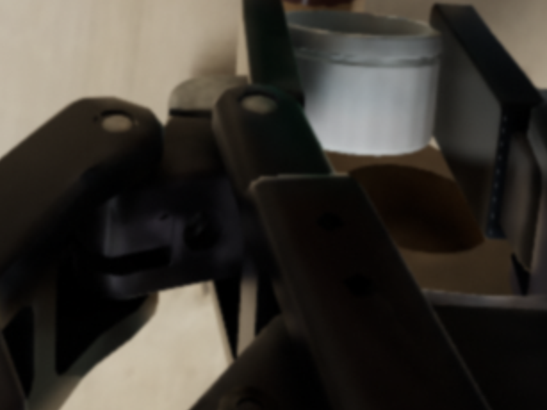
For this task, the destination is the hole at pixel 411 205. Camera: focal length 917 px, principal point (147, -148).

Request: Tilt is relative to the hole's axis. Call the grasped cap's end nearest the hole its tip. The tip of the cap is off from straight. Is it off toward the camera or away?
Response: toward
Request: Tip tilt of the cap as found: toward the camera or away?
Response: As found, the tip is tilted 13° toward the camera.
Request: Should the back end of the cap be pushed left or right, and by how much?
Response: Right, 4°
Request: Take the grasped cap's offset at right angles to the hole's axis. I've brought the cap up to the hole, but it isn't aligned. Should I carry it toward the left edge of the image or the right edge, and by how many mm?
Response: The right edge, 12.4 mm
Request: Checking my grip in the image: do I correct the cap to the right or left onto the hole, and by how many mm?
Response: Right, 12.4 mm
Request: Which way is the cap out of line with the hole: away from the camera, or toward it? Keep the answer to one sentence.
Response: It is out of line toward the camera.
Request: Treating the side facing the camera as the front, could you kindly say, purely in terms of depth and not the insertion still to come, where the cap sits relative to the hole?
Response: In front of it
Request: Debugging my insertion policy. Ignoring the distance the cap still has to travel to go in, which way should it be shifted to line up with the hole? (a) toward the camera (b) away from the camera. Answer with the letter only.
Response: b
